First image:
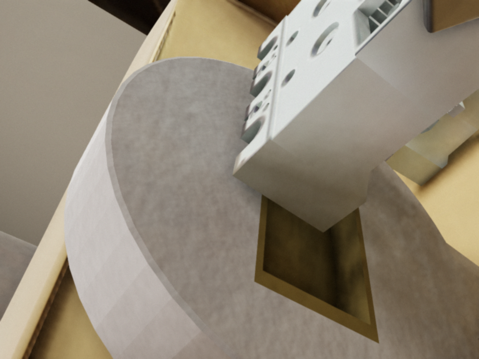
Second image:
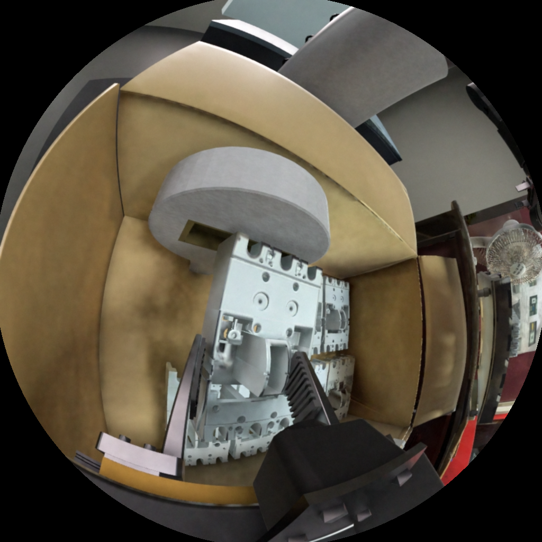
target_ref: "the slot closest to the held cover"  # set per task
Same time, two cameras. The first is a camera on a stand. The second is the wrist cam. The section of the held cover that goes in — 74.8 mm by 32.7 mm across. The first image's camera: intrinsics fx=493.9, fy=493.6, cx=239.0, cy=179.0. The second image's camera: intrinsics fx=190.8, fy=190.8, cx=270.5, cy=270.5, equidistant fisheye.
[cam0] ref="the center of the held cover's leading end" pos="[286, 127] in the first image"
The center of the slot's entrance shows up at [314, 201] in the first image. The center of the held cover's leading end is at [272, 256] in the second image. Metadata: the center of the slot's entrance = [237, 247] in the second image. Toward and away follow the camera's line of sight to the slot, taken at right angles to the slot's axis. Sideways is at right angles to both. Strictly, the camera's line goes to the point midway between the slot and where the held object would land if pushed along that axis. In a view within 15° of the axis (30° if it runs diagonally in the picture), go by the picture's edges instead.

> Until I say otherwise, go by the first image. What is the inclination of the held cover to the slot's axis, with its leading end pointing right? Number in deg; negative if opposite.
-5

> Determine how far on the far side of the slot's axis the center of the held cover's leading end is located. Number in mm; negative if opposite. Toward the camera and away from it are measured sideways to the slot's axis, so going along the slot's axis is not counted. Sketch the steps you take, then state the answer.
The first image: leading end at [286, 127], slot at [314, 201]
The second image: leading end at [272, 256], slot at [237, 247]
Let g be the gap along the axis, d the offset away from the first image's camera, and s the offset to the right in the first image
s ≈ -22.9 mm
In the first image it looks 11.2 mm out along the axis: 0.87 g + 0.5 d + 0.04 s = 11.2
In the second image it looks 27.0 mm across the axis (right is positive): 0.68 d - 0.73 s = 27.0
Solving: g = 5.2 mm, d = 15.1 mm
Answer: 15.1

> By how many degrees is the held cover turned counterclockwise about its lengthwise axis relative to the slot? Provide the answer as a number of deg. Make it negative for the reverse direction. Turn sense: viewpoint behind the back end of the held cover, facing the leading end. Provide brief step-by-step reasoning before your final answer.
Across its leading end, its midline runs from [247, 100] to [323, 152]
Matched to the slot, that would run from [247, 100] to [323, 153]
So it's rolled about 1° counterclockwise
Answer: 1

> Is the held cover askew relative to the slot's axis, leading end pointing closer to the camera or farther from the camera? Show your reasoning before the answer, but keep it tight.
If it were straight, the held cover would be seen about 64° from end-on
It's seen about 62° from end-on
Its back end leans 64 - 62 = 2° closer to the camera, so its leading end points farther from the camera
Answer: Farther

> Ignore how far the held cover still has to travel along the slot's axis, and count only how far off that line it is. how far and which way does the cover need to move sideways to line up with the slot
22.9 mm right

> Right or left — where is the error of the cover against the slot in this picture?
Left
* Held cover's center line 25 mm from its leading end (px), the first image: [338, 77]
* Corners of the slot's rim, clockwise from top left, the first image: [274, 112], [347, 157], [370, 325], [262, 270]
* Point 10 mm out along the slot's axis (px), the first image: [334, 181]
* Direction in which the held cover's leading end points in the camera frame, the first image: [-0.58, 0.55, 0.59]
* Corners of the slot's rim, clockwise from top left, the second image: [194, 222], [290, 254], [265, 264], [183, 241]
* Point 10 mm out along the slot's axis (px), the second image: [235, 259]
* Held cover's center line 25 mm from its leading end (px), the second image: [267, 289]
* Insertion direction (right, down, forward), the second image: [0.07, -0.96, 0.28]
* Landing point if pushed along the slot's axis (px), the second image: [273, 250]
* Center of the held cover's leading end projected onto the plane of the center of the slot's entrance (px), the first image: [277, 138]
